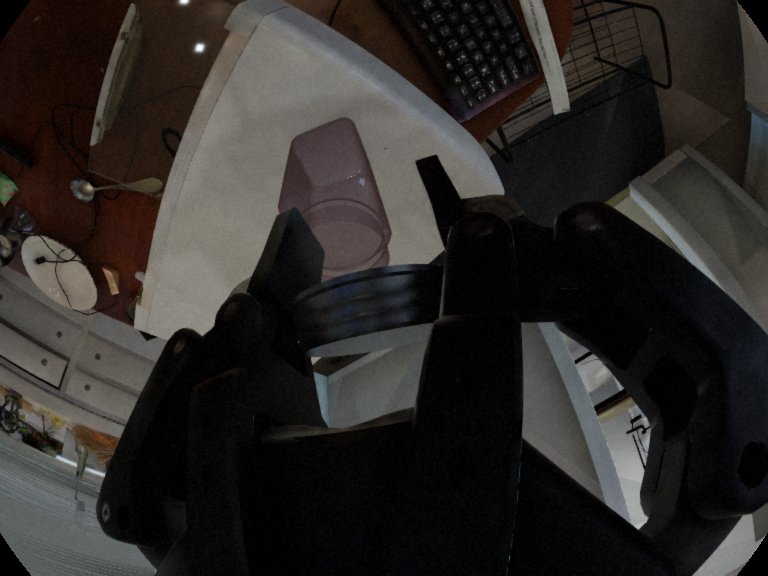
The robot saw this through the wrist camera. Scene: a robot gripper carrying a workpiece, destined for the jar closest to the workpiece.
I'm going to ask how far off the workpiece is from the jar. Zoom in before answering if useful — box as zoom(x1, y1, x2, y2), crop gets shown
zoom(170, 0, 640, 470)
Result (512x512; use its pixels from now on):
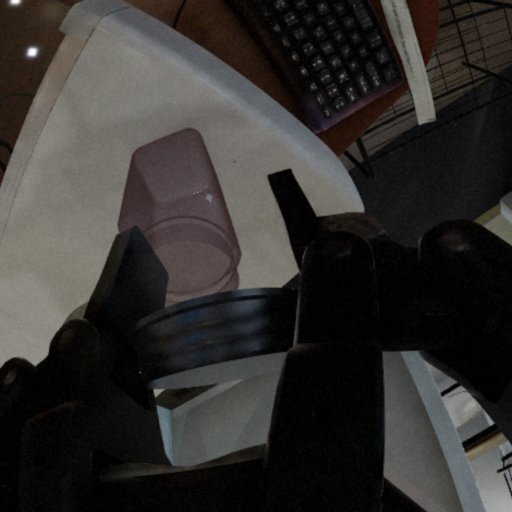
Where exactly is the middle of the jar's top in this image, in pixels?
(186, 285)
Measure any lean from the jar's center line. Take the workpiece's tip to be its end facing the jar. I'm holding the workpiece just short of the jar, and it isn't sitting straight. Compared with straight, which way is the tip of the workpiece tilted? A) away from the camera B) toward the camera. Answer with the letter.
B
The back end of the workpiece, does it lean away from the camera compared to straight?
Yes
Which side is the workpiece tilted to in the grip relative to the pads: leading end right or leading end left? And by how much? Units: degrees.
Right, 1 deg
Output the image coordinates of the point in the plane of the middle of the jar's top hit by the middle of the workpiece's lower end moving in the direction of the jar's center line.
(211, 238)
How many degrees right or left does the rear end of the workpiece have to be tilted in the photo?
5° left.
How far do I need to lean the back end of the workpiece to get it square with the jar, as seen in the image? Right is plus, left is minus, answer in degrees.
-5°
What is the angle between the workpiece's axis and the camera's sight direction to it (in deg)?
76 deg
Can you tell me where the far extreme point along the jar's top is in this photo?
(190, 321)
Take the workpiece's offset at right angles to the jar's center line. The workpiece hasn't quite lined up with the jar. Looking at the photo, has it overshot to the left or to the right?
It has overshot to the right.
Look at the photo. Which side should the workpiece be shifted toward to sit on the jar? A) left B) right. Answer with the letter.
A
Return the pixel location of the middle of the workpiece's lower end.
(222, 323)
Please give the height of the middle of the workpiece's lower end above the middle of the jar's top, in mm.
34.5 mm
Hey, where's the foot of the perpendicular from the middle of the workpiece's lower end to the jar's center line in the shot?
(191, 370)
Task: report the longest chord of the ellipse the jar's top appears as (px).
107 px
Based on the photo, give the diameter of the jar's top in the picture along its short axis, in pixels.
80 px
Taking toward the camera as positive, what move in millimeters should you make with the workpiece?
-18.9 mm
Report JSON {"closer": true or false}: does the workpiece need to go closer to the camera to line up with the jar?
{"closer": false}
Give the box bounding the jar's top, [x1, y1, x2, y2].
[132, 241, 239, 321]
